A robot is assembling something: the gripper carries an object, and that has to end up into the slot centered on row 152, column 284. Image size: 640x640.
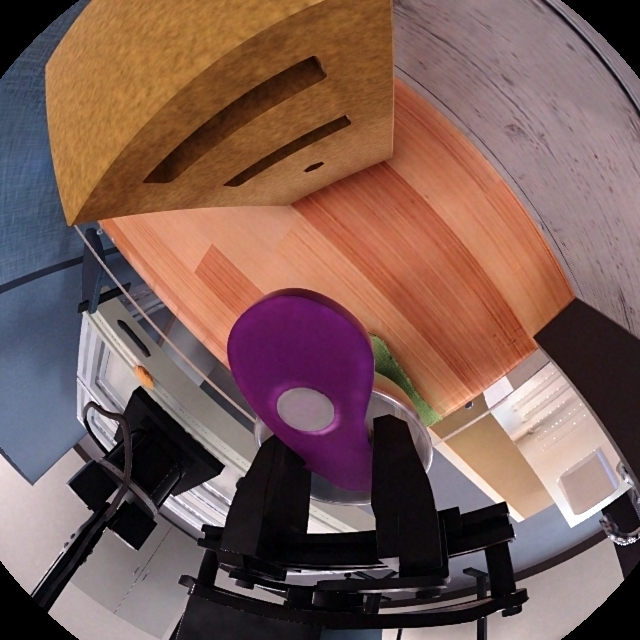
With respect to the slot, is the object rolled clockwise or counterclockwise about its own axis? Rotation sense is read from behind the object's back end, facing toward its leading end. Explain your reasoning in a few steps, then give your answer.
Across its leading end, its midline runs from (242, 305) to (290, 285)
Matched to the slot, that would run from (244, 304) to (289, 286)
So it's rolled about 6° clockwise
Answer: clockwise
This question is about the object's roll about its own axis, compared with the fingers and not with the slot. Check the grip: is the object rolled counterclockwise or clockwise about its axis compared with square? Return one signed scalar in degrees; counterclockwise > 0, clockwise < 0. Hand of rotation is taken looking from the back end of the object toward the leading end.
-3
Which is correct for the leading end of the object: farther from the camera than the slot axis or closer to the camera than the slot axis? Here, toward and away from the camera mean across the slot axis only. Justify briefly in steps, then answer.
Leading end at (265, 296), slot at (284, 152)
Gap along the axis ≈ 37.5 mm
Pushed straight in, it lands at (208, 175)
Its miss has a component of 11.7 px closer to the camera
Scale that way ≈ 1.19 px/mm
Offset = 11.7 / 1.19 = 9.8 mm
Answer: closer
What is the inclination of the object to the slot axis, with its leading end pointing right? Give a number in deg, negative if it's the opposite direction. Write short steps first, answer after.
Leading end at (265, 296)
50 mm back along its center line: (335, 429)
If it were straight, that would be at (338, 432)
The difference has a component of 2.0 px left
At about 2.97 px/mm, that's 2.0 / 2.97 = 0.7 mm
Its back end leans asin(0.7 / 50) = 1° that way, so its leading end points right
Answer: 1
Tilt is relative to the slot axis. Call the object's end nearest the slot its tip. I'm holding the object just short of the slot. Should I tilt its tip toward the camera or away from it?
Away from the camera.
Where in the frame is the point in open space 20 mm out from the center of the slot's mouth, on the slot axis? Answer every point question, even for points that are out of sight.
(312, 207)
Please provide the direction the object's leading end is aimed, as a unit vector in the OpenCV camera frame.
[-0.40, -0.87, -0.30]
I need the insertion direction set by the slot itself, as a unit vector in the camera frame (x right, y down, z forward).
[-0.42, -0.87, -0.25]
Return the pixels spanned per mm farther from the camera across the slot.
1.1
